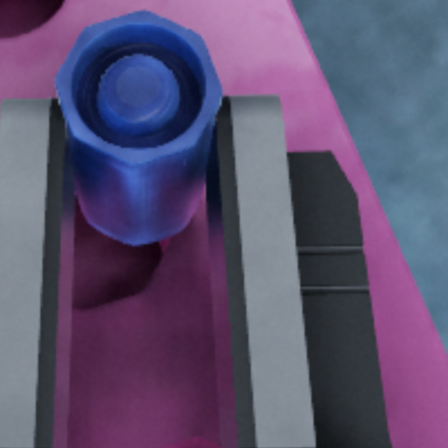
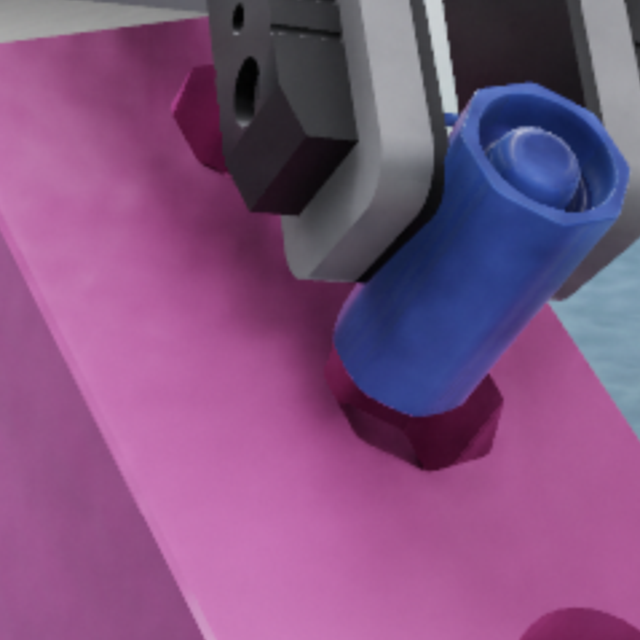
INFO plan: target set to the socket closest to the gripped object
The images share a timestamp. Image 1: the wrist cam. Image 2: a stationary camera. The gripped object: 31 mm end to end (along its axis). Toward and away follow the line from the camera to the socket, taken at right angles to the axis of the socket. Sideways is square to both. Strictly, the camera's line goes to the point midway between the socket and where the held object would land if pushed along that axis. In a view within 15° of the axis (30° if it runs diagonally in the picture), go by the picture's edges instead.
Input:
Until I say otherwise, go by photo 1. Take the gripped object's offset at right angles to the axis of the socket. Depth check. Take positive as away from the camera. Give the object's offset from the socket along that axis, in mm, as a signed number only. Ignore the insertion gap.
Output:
+2.6

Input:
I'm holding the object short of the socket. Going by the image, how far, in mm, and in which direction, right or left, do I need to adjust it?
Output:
6.2 mm, left

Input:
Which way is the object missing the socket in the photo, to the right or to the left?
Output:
It's missing it to the right.

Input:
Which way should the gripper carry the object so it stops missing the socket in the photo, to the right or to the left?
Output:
It should carry it to the left.
